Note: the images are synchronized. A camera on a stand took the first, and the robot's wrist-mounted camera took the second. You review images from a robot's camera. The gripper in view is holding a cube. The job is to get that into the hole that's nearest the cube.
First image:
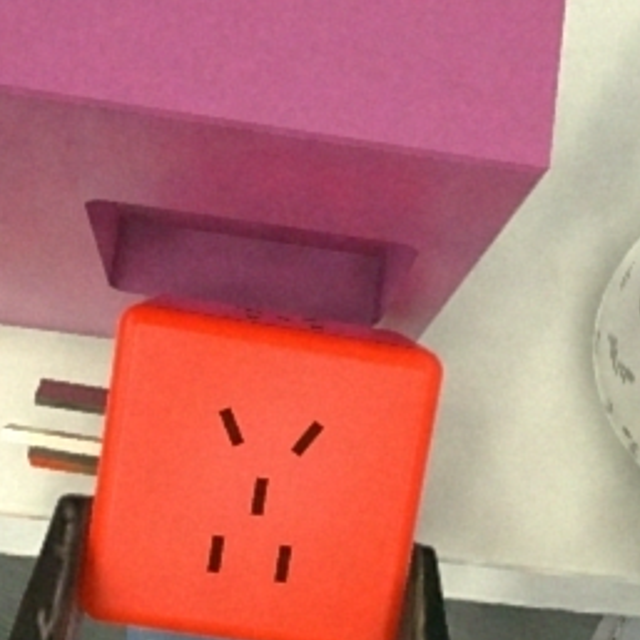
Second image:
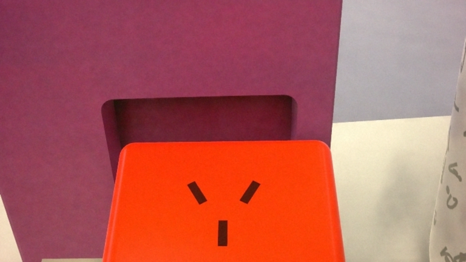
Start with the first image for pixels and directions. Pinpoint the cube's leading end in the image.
(283, 318)
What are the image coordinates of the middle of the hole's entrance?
(248, 271)
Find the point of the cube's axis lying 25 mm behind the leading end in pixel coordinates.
(264, 437)
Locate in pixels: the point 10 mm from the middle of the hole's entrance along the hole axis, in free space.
(242, 318)
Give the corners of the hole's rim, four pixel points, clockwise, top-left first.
(81, 196), (423, 246), (376, 328), (110, 290)
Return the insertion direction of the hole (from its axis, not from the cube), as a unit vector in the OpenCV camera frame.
[0.12, -0.98, 0.14]
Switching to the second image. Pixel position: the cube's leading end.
(228, 191)
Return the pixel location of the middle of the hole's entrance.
(204, 174)
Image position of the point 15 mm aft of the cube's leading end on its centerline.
(227, 232)
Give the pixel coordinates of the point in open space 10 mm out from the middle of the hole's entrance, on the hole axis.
(202, 193)
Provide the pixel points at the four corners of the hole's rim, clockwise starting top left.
(98, 99), (298, 94), (292, 238), (125, 242)
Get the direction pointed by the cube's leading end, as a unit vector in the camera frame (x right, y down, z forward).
[0.01, -0.78, 0.63]
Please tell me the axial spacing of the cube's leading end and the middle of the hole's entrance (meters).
0.0086
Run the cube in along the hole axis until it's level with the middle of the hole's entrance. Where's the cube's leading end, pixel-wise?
(228, 175)
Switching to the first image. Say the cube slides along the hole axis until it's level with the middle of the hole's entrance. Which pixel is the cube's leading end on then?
(288, 277)
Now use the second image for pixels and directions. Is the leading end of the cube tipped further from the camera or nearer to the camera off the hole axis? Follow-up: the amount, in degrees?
18 degrees nearer
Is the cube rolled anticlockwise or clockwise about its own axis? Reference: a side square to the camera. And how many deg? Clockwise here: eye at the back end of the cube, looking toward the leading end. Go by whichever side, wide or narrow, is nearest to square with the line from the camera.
2 degrees anticlockwise
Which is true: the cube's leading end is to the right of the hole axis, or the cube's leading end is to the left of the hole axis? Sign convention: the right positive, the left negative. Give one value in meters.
+0.0083
